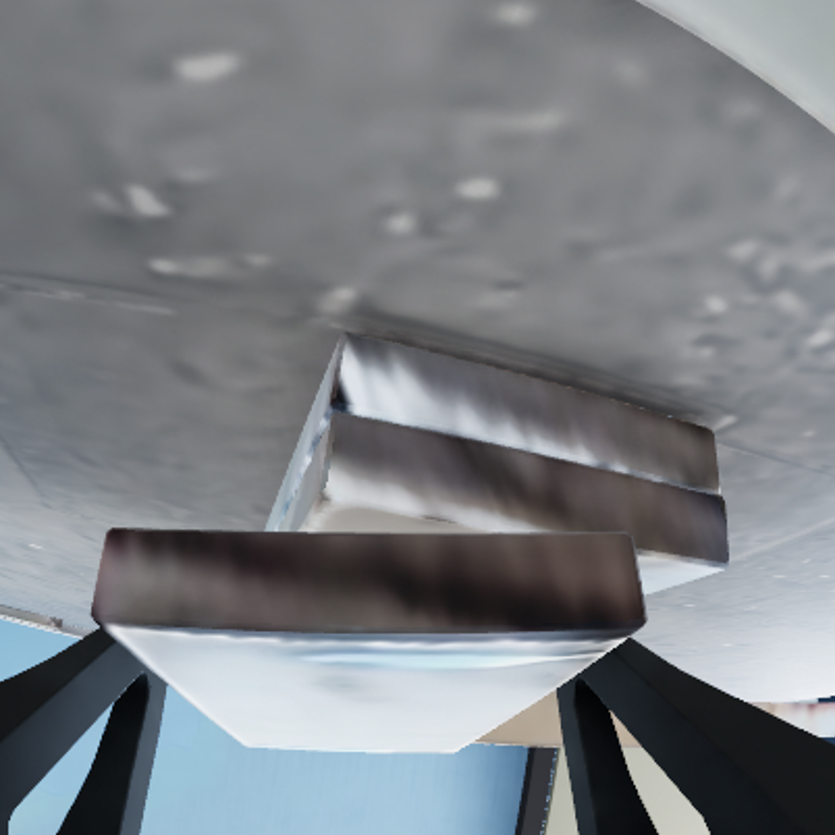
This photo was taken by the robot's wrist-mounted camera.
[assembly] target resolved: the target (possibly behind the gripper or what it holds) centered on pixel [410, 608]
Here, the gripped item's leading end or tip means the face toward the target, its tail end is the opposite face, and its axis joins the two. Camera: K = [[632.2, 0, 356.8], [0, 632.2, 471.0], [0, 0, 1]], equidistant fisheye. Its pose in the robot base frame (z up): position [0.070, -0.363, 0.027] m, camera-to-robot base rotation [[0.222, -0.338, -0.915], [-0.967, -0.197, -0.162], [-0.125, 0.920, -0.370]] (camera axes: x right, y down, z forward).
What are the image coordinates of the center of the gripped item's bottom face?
(356,663)
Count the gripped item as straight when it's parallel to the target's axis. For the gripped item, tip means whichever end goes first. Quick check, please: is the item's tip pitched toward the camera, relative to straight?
No
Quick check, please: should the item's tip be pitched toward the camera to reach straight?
Yes
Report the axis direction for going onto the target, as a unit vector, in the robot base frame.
[0.00, 0.00, -1.00]
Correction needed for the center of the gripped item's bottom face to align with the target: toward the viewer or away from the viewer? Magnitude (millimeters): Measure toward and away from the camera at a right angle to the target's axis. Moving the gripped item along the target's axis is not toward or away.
Hard to tell from this view: probably between 4.0 mm away and 18.0 mm away. I'd look again from closer, or from another side.
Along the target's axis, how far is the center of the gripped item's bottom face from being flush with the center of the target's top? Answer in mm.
17.2 mm
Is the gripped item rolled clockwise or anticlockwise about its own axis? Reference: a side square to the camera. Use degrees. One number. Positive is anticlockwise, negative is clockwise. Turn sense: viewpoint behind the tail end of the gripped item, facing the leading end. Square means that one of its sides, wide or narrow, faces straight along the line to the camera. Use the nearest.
-1
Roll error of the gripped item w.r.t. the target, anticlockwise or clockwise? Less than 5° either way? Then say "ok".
Anticlockwise
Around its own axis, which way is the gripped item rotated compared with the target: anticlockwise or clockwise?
Anticlockwise
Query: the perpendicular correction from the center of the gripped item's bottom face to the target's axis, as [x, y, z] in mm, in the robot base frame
[-5.3, -14.0, 0.0]
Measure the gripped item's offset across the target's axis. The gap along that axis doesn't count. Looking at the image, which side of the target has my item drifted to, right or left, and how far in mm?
Left, 12.2 mm
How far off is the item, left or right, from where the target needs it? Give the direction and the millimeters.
12.2 mm left
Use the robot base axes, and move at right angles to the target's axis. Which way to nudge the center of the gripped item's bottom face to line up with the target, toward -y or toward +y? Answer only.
-y
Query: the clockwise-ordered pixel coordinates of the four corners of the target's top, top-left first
(310,491), (732,570), (445,648), (248,617)
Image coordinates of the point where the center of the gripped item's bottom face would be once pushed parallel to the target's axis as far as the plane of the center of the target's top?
(364,596)
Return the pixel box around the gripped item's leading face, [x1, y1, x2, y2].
[99, 516, 632, 713]
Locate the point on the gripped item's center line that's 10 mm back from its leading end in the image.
(355,702)
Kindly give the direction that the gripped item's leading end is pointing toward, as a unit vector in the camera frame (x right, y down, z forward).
[0.02, -0.86, 0.52]
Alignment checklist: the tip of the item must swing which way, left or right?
right
